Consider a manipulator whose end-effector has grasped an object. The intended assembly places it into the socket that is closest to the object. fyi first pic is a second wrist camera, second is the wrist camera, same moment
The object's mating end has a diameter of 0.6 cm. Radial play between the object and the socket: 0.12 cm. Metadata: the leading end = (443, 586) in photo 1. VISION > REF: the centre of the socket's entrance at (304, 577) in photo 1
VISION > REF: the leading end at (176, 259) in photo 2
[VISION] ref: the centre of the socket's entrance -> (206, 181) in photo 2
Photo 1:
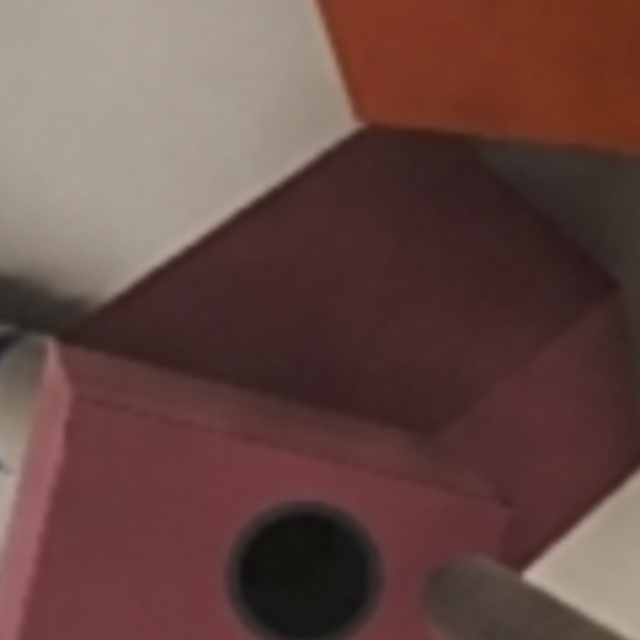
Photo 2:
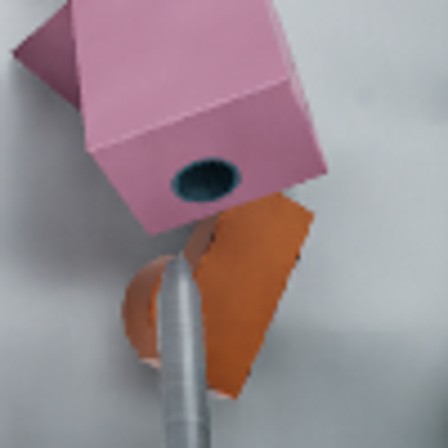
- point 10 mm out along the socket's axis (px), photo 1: (324, 606)
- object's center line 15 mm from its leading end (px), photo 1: (515, 632)
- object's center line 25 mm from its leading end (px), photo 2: (185, 426)
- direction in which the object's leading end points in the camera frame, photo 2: [-0.05, -0.79, 0.62]
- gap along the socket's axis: 9 mm
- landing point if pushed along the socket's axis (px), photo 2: (167, 207)
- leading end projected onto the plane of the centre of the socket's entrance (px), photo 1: (419, 560)
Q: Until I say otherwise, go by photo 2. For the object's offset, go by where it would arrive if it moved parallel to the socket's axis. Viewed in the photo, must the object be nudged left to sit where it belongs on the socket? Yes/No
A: No
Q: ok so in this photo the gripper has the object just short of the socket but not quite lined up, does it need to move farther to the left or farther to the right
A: farther to the right
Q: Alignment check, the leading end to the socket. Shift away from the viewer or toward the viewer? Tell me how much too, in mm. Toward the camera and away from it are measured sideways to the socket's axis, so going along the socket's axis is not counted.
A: toward, 4 mm
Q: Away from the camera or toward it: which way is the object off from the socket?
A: away
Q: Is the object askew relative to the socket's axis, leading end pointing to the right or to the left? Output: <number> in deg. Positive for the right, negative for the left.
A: 6
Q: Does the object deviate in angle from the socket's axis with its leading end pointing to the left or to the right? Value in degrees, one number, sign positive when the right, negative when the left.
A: 6
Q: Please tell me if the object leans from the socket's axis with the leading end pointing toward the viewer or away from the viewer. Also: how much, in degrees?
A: toward, 3°
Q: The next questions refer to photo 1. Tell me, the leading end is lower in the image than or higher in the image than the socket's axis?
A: higher
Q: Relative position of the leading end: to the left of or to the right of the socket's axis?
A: right
